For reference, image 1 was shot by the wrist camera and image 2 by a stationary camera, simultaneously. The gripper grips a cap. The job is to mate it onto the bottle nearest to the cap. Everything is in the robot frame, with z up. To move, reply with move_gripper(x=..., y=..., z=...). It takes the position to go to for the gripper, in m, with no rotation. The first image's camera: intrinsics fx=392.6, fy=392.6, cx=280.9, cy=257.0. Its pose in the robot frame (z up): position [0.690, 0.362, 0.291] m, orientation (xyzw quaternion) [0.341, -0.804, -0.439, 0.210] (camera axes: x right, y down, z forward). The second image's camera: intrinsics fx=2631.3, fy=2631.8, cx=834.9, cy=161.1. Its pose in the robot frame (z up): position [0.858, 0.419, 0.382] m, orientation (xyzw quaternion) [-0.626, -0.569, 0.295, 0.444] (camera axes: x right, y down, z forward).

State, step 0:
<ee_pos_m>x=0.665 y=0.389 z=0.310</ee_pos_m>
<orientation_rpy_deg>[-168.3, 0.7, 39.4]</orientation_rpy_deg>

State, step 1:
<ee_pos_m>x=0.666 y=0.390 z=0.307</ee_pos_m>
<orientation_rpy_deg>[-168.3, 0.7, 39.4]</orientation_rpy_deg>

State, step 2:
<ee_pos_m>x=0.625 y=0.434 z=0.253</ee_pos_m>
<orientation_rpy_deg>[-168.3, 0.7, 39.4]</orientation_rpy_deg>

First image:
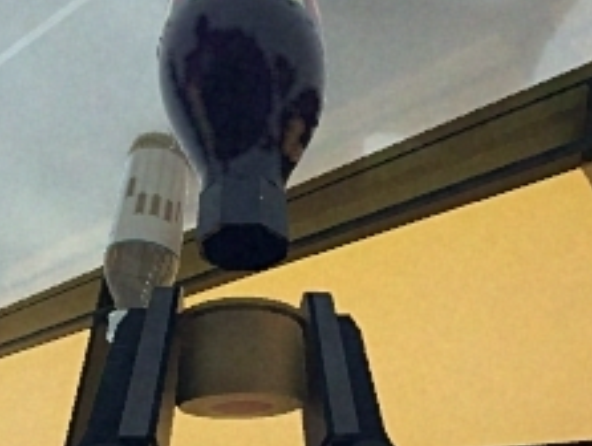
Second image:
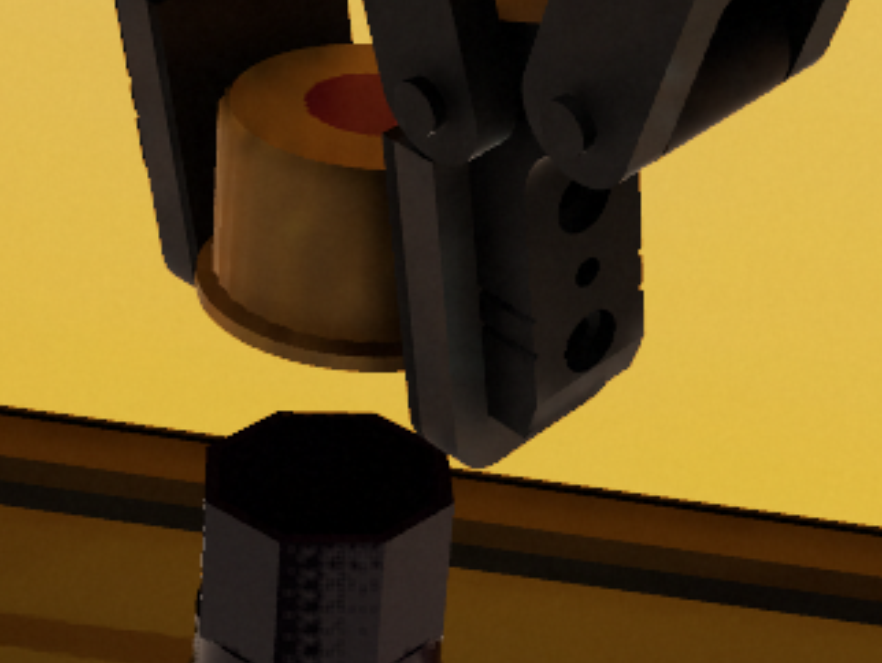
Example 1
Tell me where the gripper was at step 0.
x=0.665 y=0.389 z=0.310
